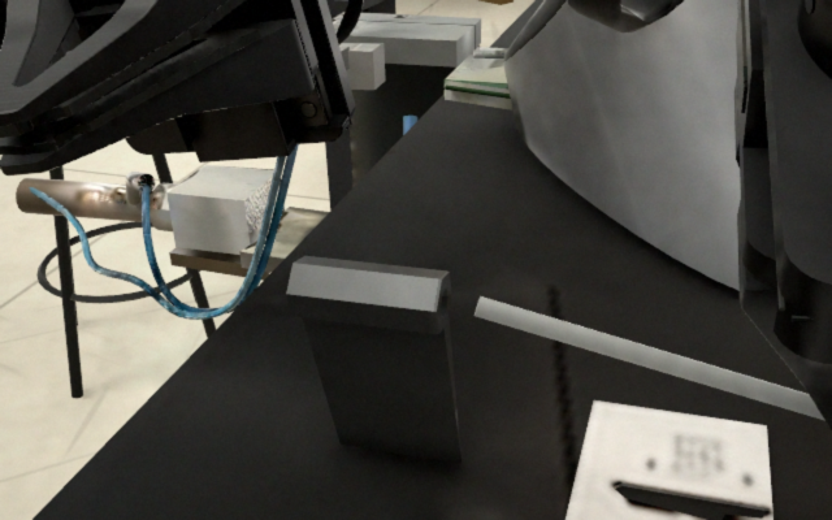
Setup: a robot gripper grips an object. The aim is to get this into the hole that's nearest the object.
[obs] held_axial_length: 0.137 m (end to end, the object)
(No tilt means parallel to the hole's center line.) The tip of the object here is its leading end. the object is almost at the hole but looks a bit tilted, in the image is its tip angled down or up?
its tip is angled up.
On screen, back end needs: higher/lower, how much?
Higher, 10°
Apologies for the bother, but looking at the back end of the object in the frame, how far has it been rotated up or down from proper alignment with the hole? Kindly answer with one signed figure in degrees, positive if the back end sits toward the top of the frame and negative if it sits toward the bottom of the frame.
-10°
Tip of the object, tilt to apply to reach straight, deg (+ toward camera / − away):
-14°
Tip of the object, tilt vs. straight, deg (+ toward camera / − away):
14°
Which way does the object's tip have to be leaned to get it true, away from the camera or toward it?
Away
